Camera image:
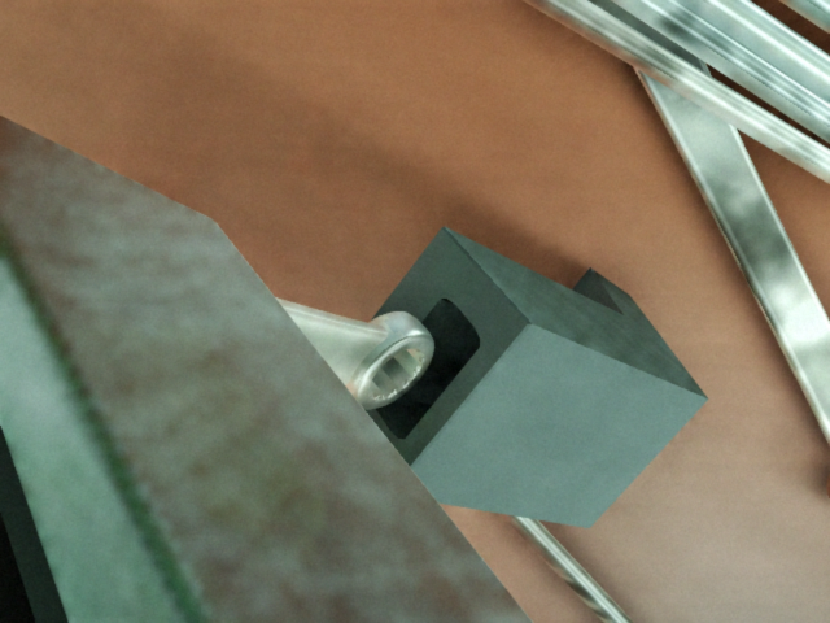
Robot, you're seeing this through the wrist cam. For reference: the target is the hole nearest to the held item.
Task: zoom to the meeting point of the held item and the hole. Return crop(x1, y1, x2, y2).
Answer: crop(260, 220, 570, 530)
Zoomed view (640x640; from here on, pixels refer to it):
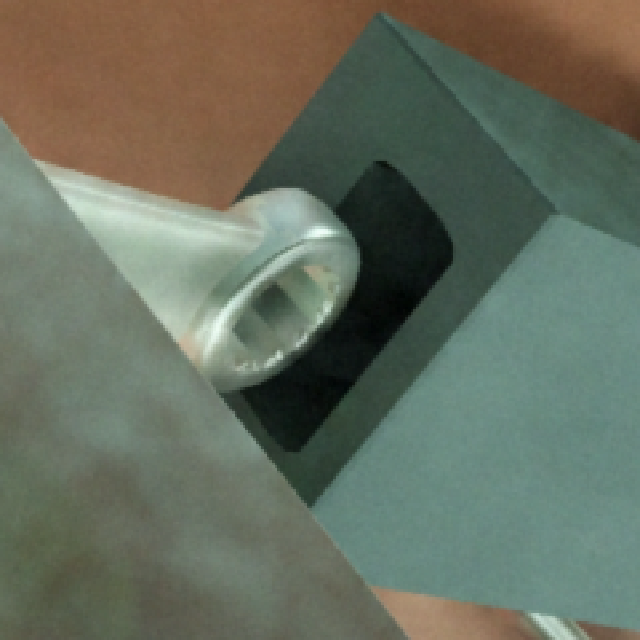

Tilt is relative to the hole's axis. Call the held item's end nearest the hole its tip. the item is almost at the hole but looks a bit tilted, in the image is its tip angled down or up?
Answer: its tip is angled up.

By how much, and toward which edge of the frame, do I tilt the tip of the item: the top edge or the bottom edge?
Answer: 2° toward the bottom edge

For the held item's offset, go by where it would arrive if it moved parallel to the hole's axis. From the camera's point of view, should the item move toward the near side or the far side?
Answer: Toward the near side.

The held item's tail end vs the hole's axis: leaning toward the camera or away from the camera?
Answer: Toward

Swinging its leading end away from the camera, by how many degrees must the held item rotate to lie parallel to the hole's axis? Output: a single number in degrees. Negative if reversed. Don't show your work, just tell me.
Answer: -13

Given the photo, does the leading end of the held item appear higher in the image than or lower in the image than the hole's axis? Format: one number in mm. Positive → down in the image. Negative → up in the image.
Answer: 0.4

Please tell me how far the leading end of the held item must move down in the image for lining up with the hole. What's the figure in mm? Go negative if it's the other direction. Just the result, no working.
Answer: -0.4
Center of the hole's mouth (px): (335, 306)
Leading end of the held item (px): (310, 304)
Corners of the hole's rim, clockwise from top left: (382, 148), (464, 248), (288, 465), (218, 358)
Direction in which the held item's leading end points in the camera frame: [0.49, 0.17, 0.86]
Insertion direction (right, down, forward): [0.65, 0.25, 0.71]
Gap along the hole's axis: 1.6 mm
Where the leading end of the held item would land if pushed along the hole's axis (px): (325, 308)
